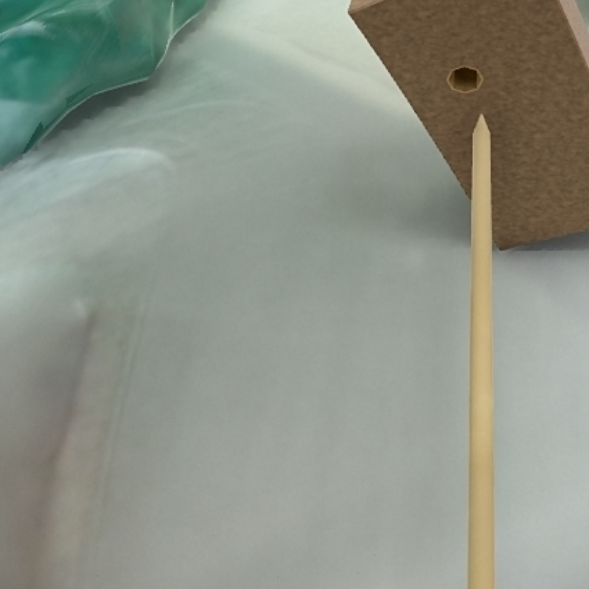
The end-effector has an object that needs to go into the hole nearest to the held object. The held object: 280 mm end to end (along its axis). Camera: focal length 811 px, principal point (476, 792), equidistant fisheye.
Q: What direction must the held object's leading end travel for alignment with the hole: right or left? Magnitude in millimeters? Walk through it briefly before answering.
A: Leading end at (481, 114), hole at (464, 79)
Gap along the axis ≈ 5.7 mm
Pushed straight in, it lands at (481, 104)
Its miss has a component of 17.6 px right
Scale that way ≈ 3.72 px/mm
Offset = 17.6 / 3.72 = 4.7 mm
=> left, 4.7 mm
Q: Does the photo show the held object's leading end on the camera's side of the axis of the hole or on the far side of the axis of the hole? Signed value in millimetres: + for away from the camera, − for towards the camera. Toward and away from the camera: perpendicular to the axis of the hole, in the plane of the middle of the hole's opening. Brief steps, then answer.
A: Leading end at (481, 114), hole at (464, 79)
Gap along the axis ≈ 5.7 mm
Pushed straight in, it lands at (481, 104)
Its miss has a component of 24.9 px away from the camera
Scale that way ≈ 2.81 px/mm
Offset = 24.9 / 2.81 = 8.9 mm
=> +8.9
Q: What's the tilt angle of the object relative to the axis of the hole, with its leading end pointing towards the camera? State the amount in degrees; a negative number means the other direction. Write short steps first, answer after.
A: If it were straight, the object would be seen about 33° from end-on
It's seen about 27° from end-on
Its rear end leans 33 - 27 = 6° towards the camera, so its leading end points away from the camera
=> -6
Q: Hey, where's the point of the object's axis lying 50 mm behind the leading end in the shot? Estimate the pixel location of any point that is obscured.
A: (481, 205)
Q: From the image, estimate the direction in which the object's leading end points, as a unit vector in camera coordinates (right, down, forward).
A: [0.00, -0.97, 0.26]
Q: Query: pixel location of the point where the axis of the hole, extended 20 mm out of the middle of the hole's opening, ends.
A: (463, 115)
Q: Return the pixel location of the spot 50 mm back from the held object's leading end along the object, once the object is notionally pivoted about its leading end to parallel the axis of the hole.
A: (479, 221)
